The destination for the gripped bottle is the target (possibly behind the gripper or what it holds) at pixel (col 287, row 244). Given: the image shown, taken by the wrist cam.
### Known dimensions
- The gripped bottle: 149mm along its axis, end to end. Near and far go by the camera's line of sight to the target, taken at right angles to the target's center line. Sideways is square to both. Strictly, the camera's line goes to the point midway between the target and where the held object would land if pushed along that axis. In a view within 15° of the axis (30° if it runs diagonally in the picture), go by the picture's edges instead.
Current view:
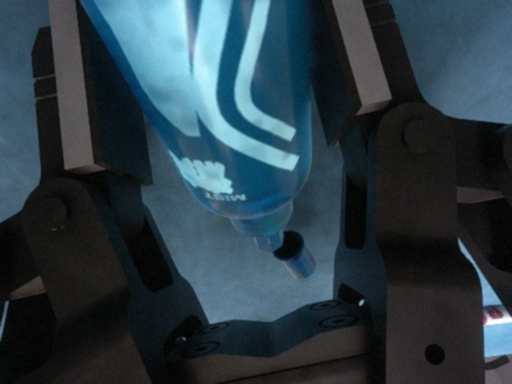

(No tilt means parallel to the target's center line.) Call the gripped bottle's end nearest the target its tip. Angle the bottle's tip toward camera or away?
toward
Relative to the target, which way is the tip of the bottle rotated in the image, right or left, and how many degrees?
Left, 10.8 degrees
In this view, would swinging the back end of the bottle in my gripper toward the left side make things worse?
No
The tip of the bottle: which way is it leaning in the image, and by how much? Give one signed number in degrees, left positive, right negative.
10.8°
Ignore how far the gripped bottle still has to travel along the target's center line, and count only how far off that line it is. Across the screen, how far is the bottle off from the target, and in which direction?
5.5 mm to the left
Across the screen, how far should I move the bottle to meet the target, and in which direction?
5.5 mm to the right
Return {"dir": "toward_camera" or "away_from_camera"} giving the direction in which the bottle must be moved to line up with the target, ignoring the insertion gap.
{"dir": "away_from_camera"}
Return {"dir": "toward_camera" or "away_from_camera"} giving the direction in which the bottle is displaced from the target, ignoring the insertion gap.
{"dir": "toward_camera"}
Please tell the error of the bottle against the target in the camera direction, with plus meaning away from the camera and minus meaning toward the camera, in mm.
-6.1 mm
